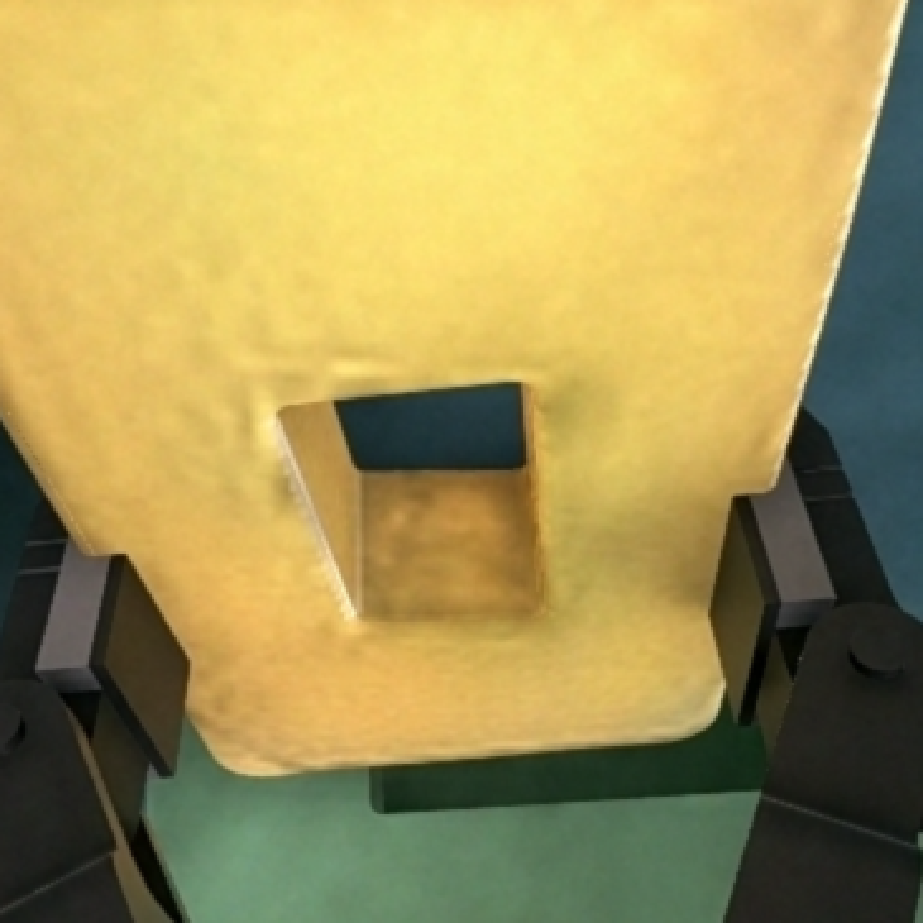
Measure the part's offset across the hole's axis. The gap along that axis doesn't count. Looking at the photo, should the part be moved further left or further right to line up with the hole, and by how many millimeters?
Further right, 21.7 mm
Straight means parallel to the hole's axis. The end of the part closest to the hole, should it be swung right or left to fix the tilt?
It should be swung left.
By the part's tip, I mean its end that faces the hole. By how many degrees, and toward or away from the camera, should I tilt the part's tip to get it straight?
10 degrees, away from the camera.
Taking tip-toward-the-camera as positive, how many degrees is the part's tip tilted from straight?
10 degrees
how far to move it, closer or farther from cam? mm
farther, 7.0 mm
